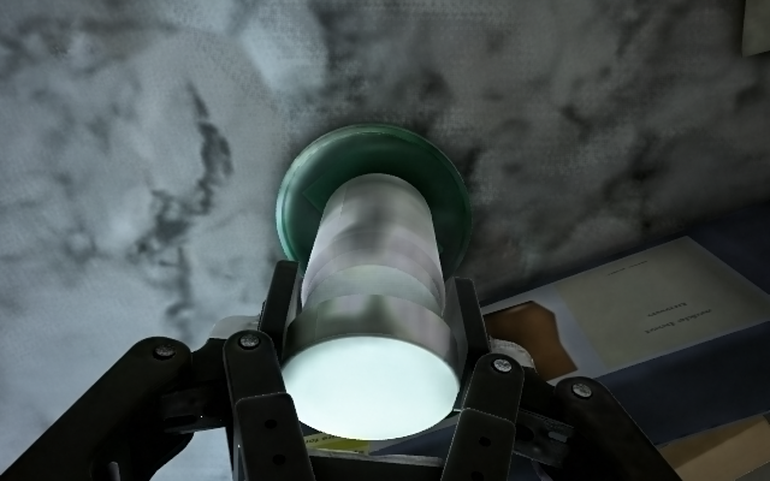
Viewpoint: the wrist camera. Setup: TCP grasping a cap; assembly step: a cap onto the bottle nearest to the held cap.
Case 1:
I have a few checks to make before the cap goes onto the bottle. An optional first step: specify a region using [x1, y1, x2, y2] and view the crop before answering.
[220, 151, 550, 481]
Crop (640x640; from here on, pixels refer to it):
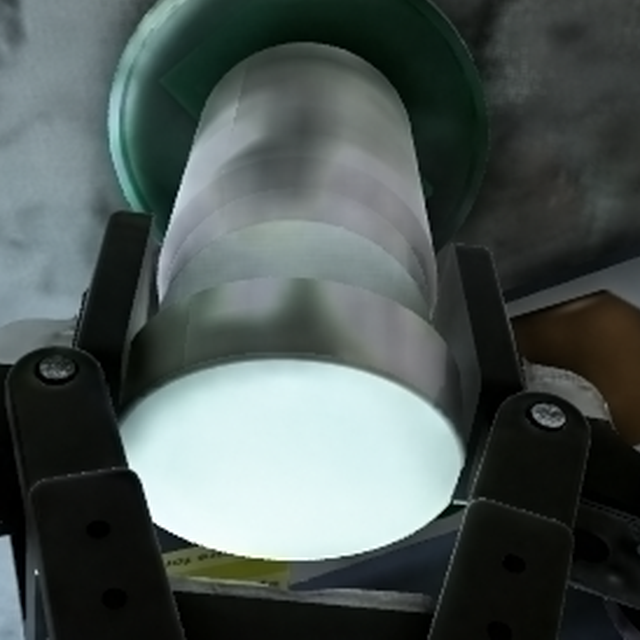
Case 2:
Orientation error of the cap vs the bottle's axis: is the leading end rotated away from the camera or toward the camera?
toward
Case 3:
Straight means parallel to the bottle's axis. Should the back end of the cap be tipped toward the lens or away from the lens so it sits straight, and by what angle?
Toward the lens, 20°
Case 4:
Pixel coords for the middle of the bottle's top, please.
[294, 346]
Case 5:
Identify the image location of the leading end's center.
[290, 391]
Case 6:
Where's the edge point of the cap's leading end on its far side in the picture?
[284, 487]
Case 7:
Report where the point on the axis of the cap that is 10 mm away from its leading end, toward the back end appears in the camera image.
[288, 449]
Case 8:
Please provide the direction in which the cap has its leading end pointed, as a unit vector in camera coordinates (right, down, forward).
[0.01, -0.67, 0.74]
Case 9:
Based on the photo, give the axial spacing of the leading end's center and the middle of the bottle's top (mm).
12.4 mm
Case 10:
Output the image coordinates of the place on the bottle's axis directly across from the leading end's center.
[292, 390]
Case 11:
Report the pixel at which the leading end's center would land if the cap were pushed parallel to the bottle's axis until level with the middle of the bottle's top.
[292, 348]
